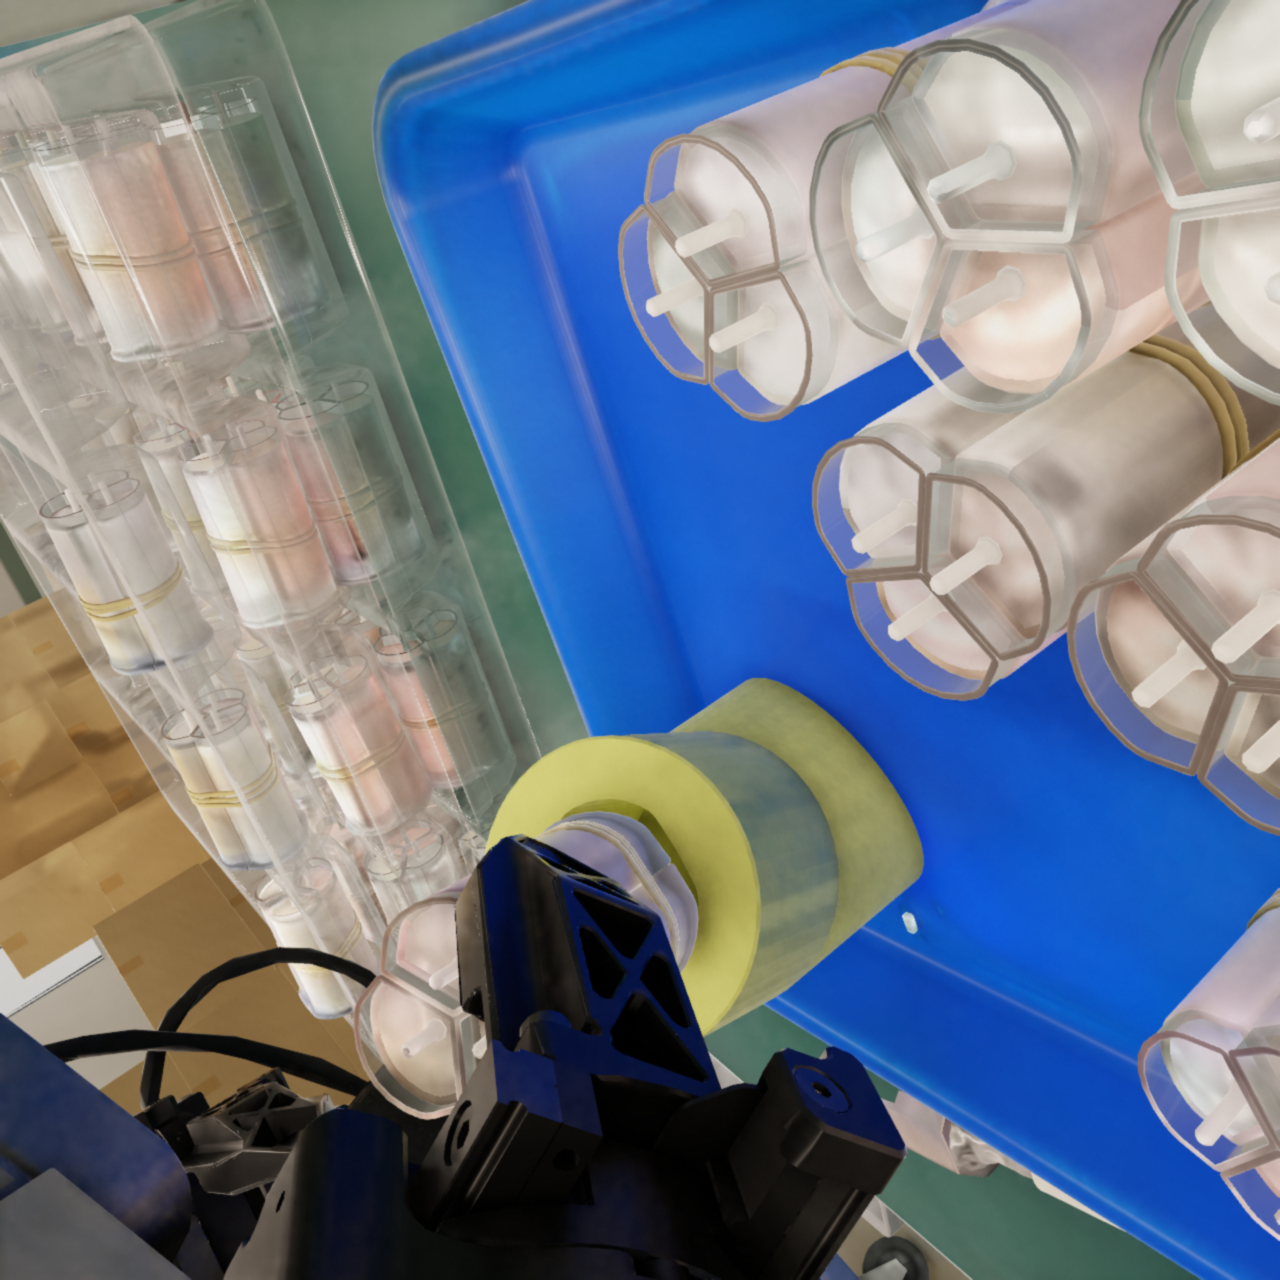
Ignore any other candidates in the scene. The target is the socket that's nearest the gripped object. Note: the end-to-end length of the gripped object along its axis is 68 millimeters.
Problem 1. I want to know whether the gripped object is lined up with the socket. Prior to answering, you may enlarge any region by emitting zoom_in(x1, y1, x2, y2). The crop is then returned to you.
zoom_in(190, 460, 950, 1220)
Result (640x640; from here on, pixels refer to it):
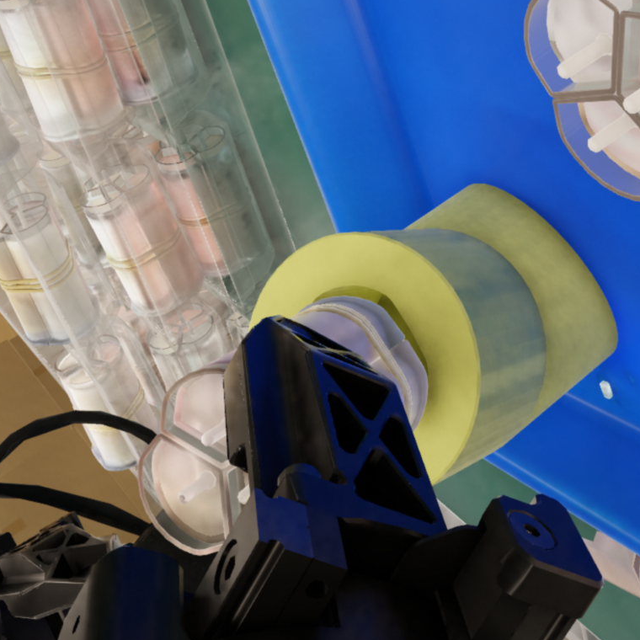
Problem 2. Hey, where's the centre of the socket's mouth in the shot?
x=354, y=367
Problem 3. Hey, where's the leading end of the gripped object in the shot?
x=348, y=378
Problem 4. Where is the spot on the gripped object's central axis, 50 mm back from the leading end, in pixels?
x=256, y=445
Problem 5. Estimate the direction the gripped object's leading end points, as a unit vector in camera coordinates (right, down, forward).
[0.31, -0.04, 0.95]
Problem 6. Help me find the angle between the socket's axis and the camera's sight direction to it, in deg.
31 deg
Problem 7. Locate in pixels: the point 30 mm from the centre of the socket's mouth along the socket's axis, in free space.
x=286, y=386
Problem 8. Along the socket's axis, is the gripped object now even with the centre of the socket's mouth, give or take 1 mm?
No
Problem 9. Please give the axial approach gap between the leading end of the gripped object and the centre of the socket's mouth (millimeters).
10.0 mm
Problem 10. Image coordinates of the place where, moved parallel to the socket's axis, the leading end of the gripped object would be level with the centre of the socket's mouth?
x=369, y=372
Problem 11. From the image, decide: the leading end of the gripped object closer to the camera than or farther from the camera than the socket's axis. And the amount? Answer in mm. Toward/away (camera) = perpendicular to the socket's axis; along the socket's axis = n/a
Closer, 3.5 mm
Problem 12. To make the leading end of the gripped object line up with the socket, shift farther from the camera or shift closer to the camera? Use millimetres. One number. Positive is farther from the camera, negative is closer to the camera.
3.5
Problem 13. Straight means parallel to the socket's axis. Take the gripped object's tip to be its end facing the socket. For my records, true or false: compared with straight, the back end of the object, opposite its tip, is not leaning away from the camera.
True
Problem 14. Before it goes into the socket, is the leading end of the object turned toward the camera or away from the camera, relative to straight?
away
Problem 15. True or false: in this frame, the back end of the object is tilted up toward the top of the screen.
False
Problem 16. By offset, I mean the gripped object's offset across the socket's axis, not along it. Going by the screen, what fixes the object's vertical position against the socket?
Bring it higher
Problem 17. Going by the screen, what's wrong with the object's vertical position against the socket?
It's low
